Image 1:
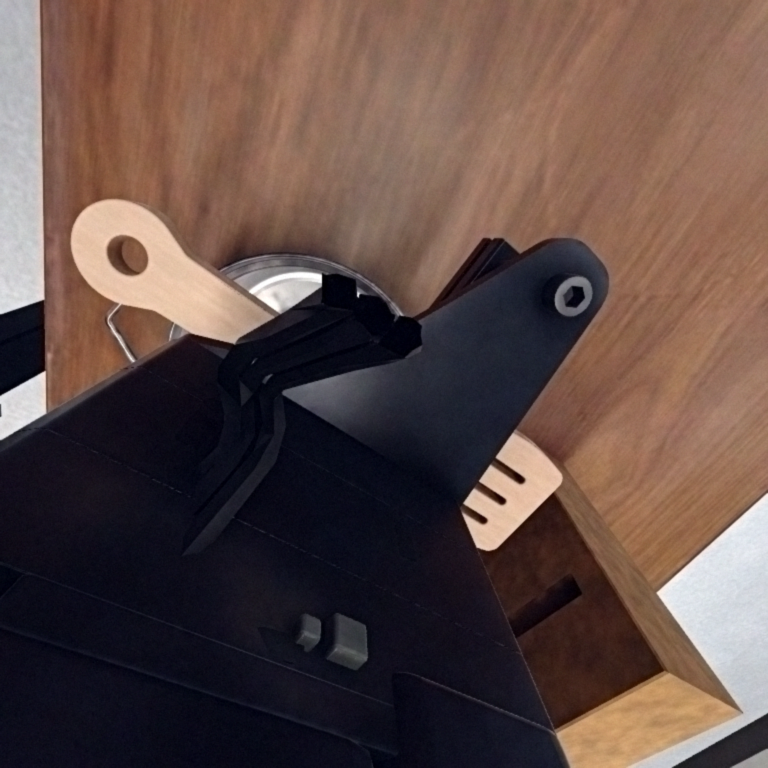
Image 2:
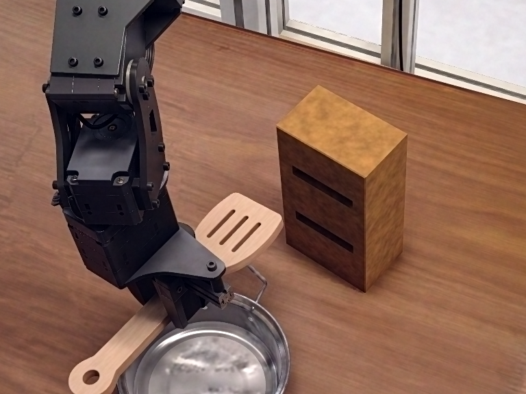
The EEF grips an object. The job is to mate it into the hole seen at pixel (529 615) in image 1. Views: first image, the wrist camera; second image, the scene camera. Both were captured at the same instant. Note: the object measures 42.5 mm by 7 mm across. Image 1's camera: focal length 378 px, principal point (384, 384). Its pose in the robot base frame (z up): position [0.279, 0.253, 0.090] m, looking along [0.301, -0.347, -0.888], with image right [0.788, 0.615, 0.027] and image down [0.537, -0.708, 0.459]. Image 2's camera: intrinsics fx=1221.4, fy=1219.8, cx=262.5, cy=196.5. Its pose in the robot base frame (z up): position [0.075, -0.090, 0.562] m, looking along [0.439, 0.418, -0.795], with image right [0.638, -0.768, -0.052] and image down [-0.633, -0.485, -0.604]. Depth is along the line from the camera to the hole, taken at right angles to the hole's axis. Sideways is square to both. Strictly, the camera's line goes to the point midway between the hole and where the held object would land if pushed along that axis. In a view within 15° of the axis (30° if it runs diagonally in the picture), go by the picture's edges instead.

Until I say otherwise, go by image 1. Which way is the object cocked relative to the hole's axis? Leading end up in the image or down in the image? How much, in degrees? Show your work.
Leading end at (524, 511)
50 mm back along its center line: (415, 439)
If it were straight, that would be at (416, 442)
The difference has a component of 1.9 px up in the image
At about 3.17 px/mm, that's 1.9 / 3.17 = 0.6 mm
Its back end leans asin(0.6 / 50) = 1° that way, so its leading end points down in the image
Final answer: 1° down
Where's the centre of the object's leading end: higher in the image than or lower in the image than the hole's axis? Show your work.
Leading end at (524, 511), hole at (529, 615)
Gap along the axis ≈ 24.3 mm
Pushed straight in, it lands at (568, 540)
Its miss has a component of 85.4 px up in the image
Scale that way ≈ 2.82 px/mm
Offset = 85.4 / 2.82 = 30.3 mm
Final answer: Higher
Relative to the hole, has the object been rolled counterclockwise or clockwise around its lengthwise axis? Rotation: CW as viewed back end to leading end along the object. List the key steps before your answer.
Across its leading end, its midline runs from (489, 545) to (560, 475)
Matched to the hole, that would run from (488, 541) to (563, 479)
So it's rolled about 7° counterclockwise
Final answer: Counterclockwise
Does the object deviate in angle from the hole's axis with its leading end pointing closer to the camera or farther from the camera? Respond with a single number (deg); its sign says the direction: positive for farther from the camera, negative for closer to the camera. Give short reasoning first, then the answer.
If it were straight, the object would be seen about 46° from end-on
It's seen about 48° from end-on
Its back end leans 48 - 46 = 2° farther from the camera, so its leading end points closer to the camera
Final answer: -2
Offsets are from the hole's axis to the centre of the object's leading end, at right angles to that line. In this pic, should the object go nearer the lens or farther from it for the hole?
Farther
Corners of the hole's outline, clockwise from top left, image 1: (484, 633), (570, 572), (582, 593), (489, 656)
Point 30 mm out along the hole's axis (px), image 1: (469, 584)
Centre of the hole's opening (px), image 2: (322, 187)
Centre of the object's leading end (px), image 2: (260, 207)
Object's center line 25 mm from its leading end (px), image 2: (232, 235)
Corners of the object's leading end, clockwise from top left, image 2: (236, 190), (283, 215), (285, 223), (238, 198)
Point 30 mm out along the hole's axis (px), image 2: (289, 220)
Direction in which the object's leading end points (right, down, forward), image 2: [0.63, -0.65, 0.42]
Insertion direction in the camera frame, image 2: [0.64, -0.63, 0.44]
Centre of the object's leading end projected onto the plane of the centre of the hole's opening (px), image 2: (286, 180)
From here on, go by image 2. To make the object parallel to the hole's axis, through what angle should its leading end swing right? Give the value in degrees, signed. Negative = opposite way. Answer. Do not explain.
1
